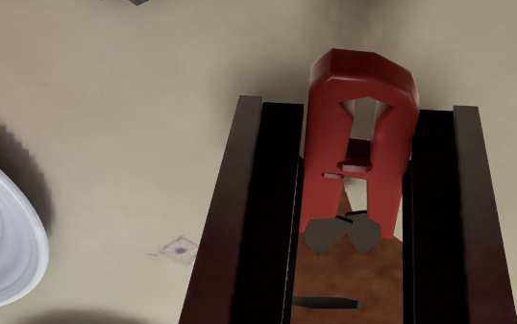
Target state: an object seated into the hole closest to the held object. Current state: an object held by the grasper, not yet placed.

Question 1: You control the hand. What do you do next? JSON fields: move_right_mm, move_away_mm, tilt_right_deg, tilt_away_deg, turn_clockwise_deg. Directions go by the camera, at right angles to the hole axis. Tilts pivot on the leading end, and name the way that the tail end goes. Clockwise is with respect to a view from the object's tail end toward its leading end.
{"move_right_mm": -1.9, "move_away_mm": -5.4, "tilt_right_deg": 0, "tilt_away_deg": 19, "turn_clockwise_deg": 0}
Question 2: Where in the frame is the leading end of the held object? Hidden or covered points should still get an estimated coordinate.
[339, 255]
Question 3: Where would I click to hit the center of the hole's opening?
[324, 302]
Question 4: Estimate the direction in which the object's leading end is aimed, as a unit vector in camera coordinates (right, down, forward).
[-0.01, 0.42, 0.91]
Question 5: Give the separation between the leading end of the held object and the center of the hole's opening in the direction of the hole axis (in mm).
18
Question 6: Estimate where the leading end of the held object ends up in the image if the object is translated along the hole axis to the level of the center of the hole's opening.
[333, 288]
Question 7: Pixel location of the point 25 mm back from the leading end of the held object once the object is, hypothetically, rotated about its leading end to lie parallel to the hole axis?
[348, 199]
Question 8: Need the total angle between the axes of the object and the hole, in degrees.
19
